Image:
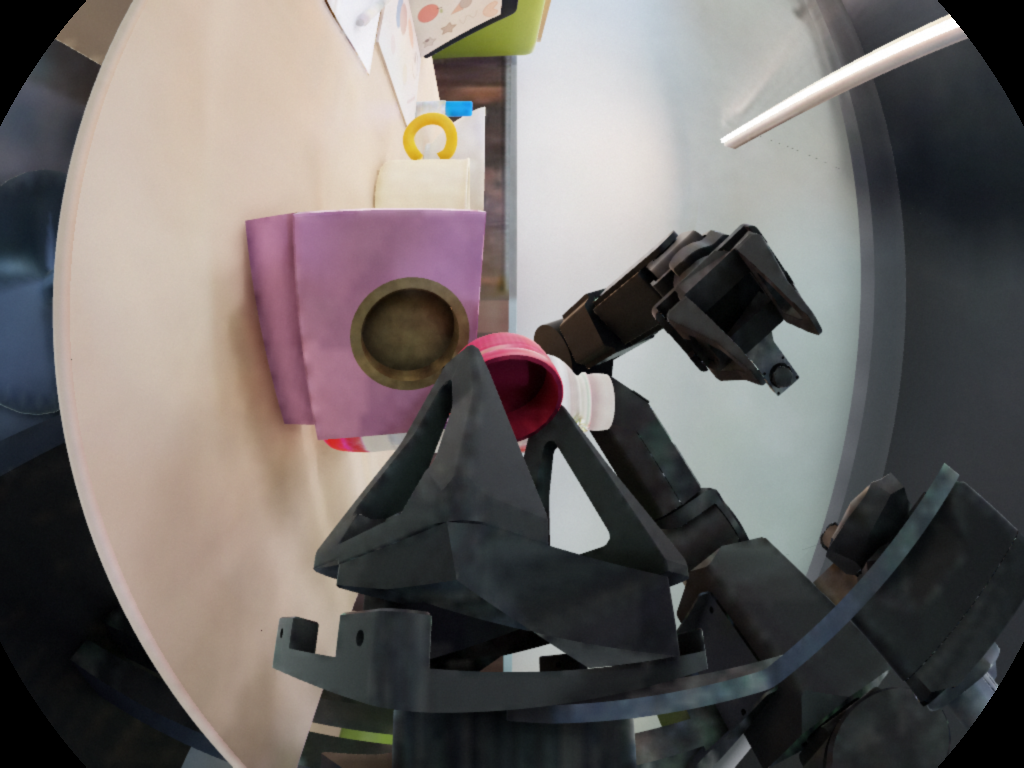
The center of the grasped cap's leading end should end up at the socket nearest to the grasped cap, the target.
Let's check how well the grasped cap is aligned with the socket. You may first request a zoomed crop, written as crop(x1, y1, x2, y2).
crop(220, 160, 590, 530)
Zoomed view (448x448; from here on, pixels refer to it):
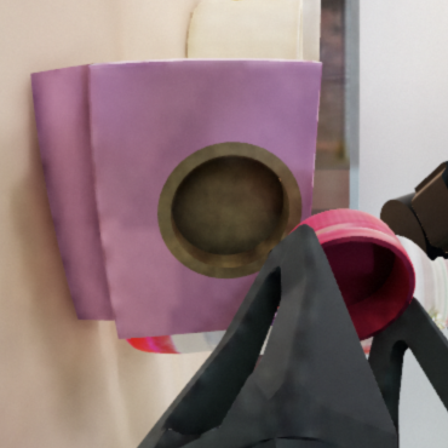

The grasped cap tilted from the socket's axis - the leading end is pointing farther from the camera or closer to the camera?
closer

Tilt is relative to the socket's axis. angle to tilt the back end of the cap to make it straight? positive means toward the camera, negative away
+5°

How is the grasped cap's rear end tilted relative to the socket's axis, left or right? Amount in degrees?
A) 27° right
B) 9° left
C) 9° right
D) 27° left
B

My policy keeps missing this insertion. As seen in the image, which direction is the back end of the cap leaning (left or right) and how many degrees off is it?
Left, 9 degrees

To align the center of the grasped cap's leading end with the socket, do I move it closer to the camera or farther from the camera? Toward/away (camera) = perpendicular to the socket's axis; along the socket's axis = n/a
closer

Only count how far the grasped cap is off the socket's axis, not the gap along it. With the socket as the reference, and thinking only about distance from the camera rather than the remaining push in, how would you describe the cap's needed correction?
Closer to the camera

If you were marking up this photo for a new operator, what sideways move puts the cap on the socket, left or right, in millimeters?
Left, 25 mm

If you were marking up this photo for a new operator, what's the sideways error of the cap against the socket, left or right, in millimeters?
Right, 25 mm
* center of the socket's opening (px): [230, 213]
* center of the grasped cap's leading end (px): [337, 260]
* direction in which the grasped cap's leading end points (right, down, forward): [-0.21, -0.60, 0.78]
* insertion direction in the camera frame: [-0.32, -0.47, 0.82]
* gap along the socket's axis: 28 mm
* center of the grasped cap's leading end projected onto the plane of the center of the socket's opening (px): [315, 226]
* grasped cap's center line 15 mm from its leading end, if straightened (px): [352, 283]
